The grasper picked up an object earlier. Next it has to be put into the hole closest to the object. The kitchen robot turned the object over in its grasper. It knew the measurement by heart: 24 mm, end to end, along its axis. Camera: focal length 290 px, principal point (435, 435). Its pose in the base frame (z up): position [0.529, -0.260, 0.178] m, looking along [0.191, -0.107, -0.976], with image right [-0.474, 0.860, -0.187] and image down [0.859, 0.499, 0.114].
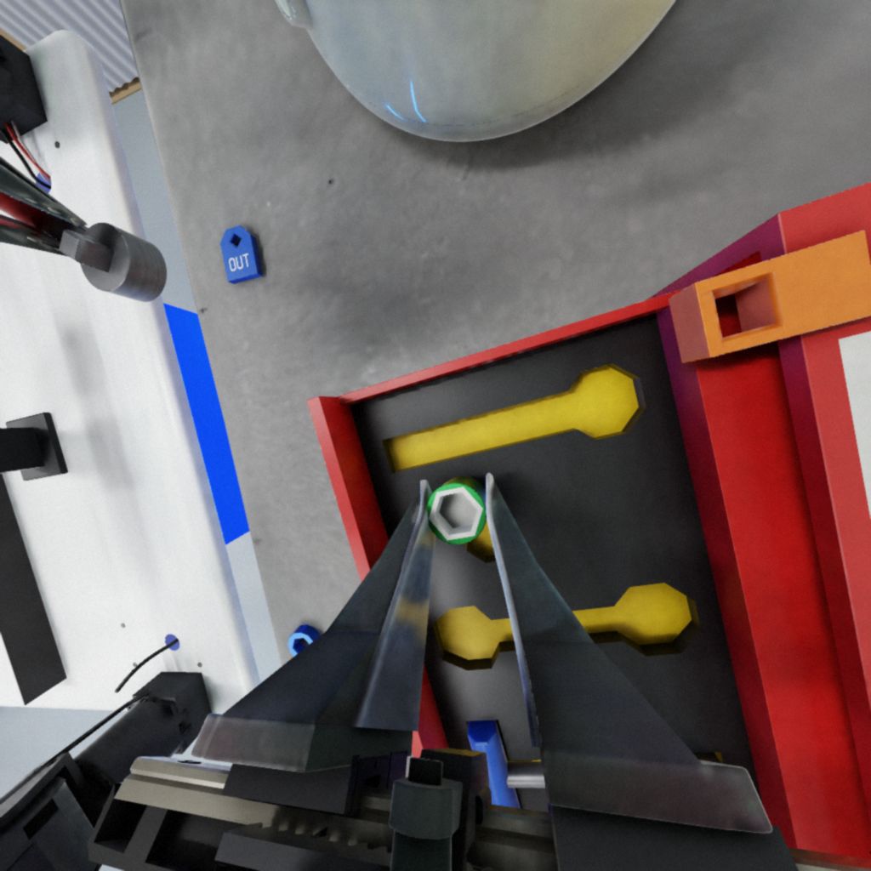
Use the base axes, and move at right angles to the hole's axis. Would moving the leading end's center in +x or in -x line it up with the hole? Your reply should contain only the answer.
+x

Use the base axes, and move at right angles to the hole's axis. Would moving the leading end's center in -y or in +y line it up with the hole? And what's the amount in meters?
+y, 0.018 m

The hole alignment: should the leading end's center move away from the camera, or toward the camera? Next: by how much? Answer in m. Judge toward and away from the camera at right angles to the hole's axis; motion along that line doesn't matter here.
Away, 0.015 m

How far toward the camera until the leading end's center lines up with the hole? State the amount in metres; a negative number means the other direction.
-0.015

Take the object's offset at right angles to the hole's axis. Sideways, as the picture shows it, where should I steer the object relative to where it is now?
Further right

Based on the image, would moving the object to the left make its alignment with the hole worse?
Yes

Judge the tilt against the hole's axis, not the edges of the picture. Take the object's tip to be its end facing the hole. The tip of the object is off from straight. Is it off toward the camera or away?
away

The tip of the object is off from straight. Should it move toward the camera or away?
toward

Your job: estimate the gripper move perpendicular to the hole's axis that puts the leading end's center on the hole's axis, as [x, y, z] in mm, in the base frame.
[9.0, 18.1, 0.0]

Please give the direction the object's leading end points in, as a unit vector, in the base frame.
[0.12, 0.10, -0.99]

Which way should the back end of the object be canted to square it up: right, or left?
It should be canted right.

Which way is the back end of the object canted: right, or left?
It's canted left.

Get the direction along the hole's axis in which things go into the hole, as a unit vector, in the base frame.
[0.00, 0.00, -1.00]
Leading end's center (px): (463, 501)
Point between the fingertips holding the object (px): (458, 488)
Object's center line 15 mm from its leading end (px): (458, 508)
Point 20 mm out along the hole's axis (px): (489, 559)
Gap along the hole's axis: 0.004 m
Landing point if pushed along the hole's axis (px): (464, 498)
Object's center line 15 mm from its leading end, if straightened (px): (459, 514)
